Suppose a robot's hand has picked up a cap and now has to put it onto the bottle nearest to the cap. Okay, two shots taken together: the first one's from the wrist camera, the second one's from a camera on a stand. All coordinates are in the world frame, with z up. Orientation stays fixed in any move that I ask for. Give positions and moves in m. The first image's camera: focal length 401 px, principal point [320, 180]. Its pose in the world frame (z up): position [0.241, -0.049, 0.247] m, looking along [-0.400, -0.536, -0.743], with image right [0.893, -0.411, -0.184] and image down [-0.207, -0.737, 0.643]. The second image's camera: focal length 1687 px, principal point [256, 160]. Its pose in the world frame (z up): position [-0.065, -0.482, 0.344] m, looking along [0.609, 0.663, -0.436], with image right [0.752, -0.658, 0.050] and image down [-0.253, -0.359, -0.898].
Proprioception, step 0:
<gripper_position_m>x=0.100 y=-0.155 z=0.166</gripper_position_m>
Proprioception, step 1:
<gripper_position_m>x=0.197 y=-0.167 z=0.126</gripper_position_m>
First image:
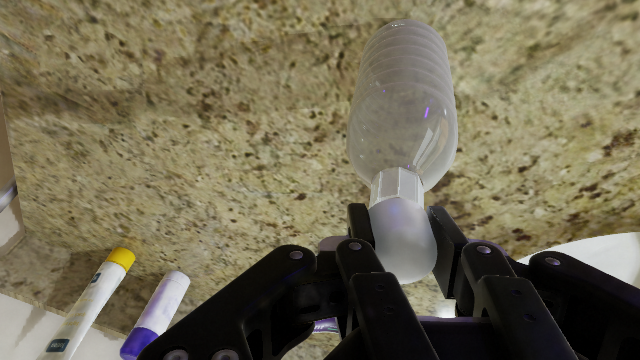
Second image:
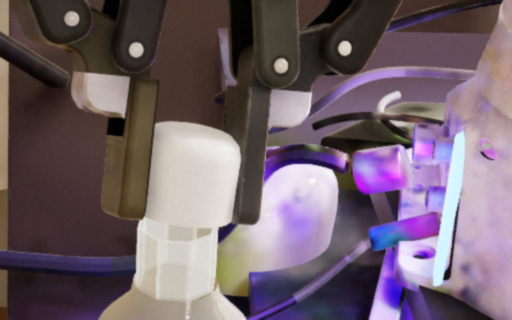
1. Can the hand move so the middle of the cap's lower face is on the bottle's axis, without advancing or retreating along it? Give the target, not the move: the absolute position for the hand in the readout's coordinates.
x=0.198 y=-0.165 z=0.126
